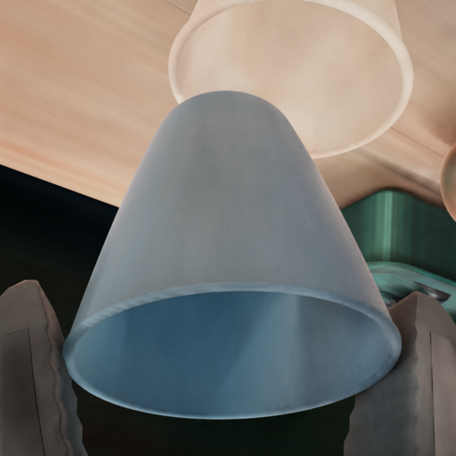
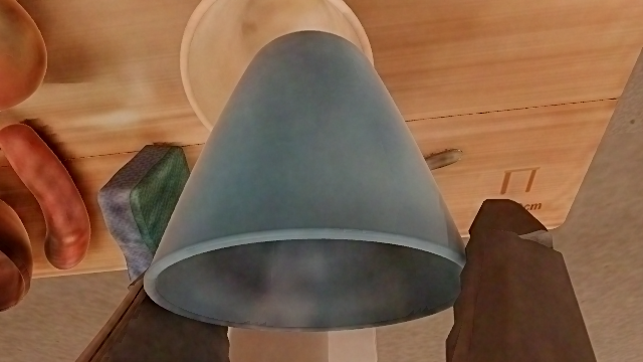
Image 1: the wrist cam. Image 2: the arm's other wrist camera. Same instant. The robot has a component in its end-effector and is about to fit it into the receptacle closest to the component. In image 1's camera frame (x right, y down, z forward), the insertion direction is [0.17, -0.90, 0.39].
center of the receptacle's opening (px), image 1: (284, 95)
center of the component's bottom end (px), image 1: (224, 144)
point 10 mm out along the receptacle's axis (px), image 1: (281, 116)
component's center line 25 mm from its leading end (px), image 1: (226, 197)
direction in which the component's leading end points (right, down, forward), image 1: [-0.03, -0.79, 0.61]
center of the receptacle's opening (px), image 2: (278, 84)
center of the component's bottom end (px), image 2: (311, 84)
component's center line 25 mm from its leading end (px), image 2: (311, 132)
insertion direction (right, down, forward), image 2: [-0.03, -0.62, 0.78]
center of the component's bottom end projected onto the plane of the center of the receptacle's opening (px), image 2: (310, 61)
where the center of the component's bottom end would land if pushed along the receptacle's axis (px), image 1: (236, 88)
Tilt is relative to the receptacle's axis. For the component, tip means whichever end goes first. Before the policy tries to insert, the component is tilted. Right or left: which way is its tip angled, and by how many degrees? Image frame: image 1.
Left, 10 degrees
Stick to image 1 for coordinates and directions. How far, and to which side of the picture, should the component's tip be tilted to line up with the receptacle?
10° to the right
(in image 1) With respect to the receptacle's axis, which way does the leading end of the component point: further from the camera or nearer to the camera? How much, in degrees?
15° further
